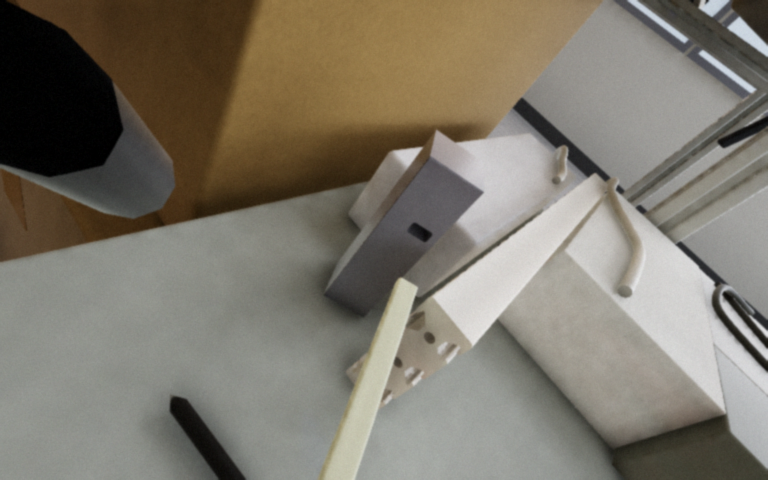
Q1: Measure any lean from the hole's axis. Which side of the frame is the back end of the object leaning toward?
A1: Left

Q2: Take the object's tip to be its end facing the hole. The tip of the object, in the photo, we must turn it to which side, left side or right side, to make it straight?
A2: left

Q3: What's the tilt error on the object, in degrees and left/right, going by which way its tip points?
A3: 5.9° right

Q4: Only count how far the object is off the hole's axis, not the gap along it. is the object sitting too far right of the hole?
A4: no

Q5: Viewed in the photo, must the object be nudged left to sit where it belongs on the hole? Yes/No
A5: No

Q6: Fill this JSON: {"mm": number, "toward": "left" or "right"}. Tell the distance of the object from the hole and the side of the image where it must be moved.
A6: {"mm": 0.7, "toward": "right"}

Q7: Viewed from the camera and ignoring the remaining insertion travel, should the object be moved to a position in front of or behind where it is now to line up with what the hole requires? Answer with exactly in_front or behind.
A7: in_front

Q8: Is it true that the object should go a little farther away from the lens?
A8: No

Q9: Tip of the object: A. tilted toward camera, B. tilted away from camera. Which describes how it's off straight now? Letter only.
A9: A

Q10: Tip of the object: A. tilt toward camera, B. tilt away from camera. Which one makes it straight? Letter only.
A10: B
